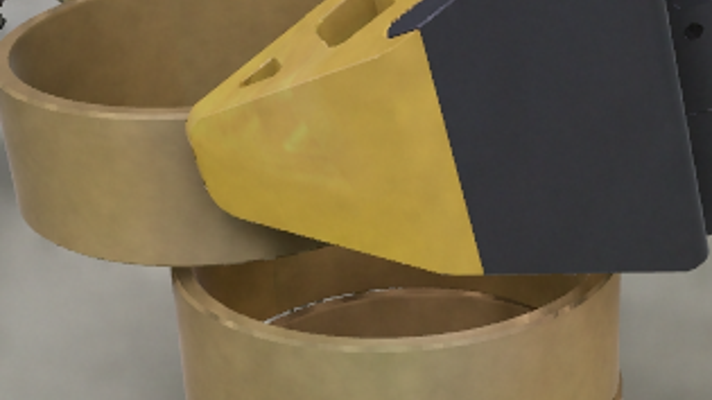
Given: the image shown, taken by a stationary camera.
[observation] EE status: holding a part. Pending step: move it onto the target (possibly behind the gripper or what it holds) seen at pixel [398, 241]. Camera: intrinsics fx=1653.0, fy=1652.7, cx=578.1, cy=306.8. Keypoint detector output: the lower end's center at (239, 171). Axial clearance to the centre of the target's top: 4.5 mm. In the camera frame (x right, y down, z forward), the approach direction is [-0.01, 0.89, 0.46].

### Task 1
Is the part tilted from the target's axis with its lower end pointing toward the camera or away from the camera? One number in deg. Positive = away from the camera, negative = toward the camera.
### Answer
1
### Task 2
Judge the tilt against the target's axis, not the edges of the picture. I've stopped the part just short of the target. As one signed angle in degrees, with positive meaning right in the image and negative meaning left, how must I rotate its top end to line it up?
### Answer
3°
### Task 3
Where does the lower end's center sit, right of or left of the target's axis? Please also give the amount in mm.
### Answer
23.9 mm left
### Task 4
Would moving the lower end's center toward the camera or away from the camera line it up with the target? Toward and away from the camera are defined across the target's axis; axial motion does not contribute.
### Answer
toward
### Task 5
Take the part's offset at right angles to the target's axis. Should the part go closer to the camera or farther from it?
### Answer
Closer
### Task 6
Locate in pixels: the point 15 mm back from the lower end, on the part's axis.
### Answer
(226, 83)
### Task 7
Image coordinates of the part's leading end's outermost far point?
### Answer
(241, 96)
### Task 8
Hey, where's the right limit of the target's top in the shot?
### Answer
(618, 227)
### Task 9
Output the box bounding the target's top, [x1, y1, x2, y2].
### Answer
[169, 157, 619, 347]
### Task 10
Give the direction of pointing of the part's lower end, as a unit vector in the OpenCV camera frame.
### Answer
[0.03, 0.88, 0.48]
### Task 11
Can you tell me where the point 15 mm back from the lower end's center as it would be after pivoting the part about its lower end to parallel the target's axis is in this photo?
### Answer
(230, 82)
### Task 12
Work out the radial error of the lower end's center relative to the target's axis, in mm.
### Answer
31.6
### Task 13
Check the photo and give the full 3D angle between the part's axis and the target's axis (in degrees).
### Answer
3
